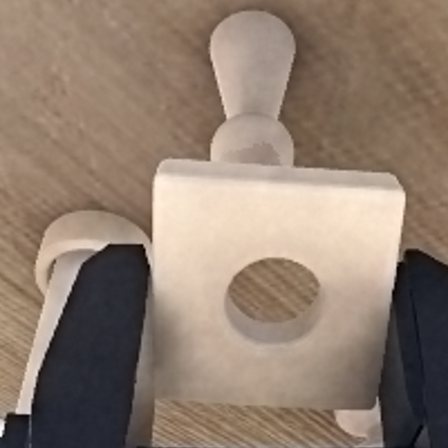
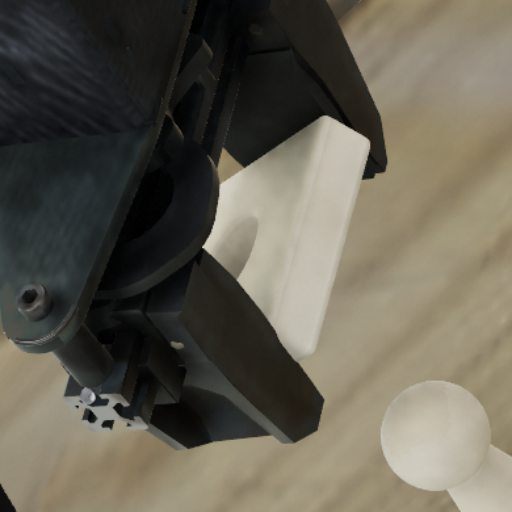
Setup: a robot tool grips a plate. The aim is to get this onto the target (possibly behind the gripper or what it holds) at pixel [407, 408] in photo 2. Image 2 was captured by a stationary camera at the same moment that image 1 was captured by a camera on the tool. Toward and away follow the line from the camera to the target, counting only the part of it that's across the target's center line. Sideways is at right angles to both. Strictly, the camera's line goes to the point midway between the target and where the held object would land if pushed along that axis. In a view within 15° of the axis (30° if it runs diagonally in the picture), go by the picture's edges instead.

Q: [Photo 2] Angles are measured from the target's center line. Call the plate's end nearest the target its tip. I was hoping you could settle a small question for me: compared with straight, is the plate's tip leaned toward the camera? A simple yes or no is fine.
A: Yes
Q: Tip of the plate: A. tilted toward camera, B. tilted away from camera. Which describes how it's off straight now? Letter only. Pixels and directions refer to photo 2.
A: A
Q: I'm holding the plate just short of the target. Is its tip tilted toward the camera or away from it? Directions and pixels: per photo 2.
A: Toward the camera.
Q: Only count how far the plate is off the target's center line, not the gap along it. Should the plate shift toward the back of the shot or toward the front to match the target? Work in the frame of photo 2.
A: Toward the front
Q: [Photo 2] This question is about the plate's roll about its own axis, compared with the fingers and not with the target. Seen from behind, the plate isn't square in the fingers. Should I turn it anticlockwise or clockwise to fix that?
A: anticlockwise
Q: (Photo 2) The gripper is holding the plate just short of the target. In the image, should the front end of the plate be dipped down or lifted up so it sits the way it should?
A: down
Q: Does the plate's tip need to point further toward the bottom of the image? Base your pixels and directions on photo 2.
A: Yes
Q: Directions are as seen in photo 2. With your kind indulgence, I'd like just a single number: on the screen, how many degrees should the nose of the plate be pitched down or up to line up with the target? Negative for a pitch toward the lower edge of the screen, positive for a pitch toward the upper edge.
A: -14°
